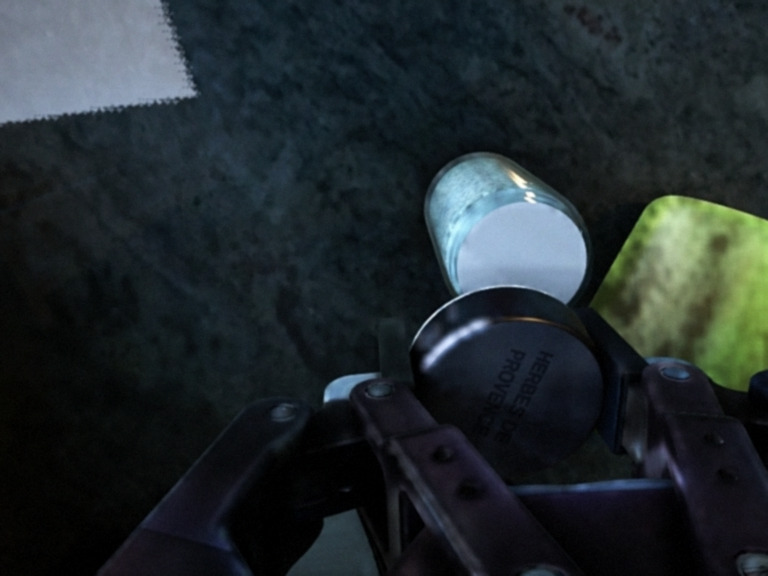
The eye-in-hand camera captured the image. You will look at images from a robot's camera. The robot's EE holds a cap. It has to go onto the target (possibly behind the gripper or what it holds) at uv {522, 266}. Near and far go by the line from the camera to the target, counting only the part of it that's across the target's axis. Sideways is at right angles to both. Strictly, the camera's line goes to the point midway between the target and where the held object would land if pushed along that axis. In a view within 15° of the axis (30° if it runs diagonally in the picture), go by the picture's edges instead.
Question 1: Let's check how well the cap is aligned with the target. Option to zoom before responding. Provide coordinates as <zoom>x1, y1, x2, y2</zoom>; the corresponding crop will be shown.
<zoom>340, 100, 720, 480</zoom>
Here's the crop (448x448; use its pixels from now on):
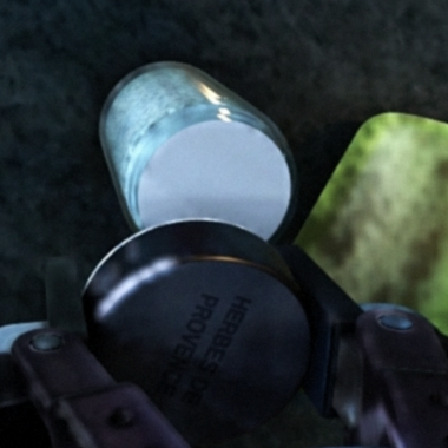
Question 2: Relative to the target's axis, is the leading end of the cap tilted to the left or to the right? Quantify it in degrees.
right, 3.1 degrees
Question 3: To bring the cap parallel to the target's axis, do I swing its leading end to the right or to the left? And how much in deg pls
left, 3.1 degrees
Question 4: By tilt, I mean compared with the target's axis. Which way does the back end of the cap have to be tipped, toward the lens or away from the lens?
Toward the lens
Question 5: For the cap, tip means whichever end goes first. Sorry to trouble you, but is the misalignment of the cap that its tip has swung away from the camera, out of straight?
No
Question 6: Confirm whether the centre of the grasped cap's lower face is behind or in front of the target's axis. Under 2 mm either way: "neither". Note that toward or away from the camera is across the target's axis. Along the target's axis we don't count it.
behind
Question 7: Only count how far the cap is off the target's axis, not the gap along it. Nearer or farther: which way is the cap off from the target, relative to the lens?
Farther
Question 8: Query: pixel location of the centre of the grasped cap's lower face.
(185, 316)
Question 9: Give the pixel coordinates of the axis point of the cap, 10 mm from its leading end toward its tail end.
(195, 344)
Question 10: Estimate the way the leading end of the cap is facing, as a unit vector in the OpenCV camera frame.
[-0.02, -0.43, 0.90]
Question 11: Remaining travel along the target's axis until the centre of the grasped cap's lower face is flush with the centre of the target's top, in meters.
0.031 m
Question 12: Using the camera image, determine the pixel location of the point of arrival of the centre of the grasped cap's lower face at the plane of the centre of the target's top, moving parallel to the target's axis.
(162, 260)
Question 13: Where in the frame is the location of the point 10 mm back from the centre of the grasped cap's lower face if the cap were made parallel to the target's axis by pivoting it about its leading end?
(195, 338)
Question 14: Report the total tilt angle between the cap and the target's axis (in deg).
6.9 degrees
